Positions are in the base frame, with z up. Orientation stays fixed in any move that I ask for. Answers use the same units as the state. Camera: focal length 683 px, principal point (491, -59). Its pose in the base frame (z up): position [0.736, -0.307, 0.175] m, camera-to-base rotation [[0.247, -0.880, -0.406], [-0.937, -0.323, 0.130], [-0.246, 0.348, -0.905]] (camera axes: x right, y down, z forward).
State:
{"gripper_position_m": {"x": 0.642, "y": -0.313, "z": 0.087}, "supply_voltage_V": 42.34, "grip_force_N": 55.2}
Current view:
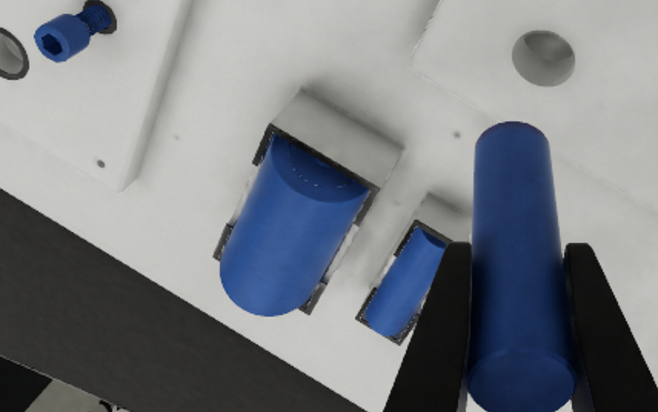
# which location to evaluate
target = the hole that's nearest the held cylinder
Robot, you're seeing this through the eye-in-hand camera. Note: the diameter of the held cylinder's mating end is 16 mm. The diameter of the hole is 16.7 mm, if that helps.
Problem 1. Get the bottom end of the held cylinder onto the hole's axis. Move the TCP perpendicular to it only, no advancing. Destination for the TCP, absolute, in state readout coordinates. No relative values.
{"x": 0.642, "y": -0.313, "z": 0.087}
